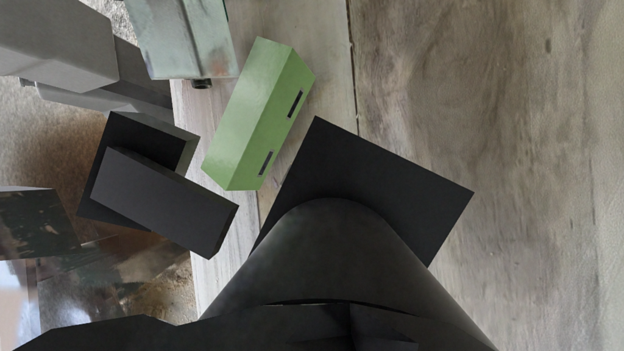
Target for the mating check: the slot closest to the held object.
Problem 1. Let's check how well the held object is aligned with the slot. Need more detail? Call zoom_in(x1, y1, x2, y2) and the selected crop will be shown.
zoom_in(230, 110, 330, 210)
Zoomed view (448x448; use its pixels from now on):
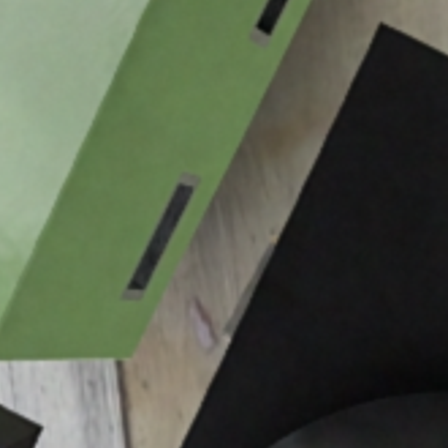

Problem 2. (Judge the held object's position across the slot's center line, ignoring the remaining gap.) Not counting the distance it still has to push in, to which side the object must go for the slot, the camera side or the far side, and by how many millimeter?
To the far side, 6.2 mm.

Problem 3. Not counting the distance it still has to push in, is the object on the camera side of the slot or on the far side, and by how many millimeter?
On the camera side, 6.2 mm.

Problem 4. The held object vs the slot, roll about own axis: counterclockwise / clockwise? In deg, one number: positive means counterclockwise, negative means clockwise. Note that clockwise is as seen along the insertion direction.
-1
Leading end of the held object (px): x=249, y=286
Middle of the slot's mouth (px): x=160, y=238
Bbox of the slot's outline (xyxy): [126, 183, 195, 290]
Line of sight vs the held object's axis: 61°
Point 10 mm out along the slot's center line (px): x=187, y=257
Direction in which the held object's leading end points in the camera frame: [-0.77, -0.51, 0.38]
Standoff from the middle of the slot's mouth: 33.1 mm
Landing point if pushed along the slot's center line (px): x=155, y=220
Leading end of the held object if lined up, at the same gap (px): x=252, y=304
